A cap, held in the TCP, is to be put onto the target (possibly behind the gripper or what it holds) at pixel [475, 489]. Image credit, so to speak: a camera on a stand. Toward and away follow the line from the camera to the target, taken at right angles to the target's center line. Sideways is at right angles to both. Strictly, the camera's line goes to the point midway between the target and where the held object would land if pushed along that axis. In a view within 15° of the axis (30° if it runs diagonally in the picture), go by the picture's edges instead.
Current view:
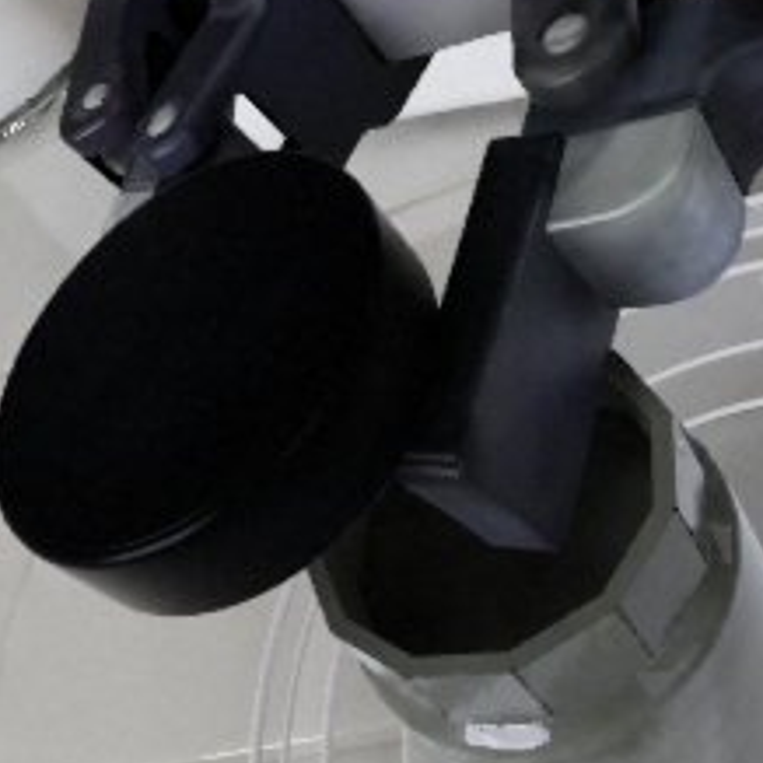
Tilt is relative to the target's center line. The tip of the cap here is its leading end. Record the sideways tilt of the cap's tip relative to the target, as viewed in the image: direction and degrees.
Right, 5°
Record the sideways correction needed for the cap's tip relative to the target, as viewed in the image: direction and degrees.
Left, 5°
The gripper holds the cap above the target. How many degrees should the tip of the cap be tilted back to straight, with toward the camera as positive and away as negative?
+2°
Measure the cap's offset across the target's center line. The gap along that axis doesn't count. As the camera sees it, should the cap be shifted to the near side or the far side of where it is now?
the near side
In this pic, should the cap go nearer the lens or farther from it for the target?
Nearer
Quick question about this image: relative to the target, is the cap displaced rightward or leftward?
It's displaced leftward.
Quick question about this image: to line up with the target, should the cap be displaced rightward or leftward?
It should be displaced rightward.
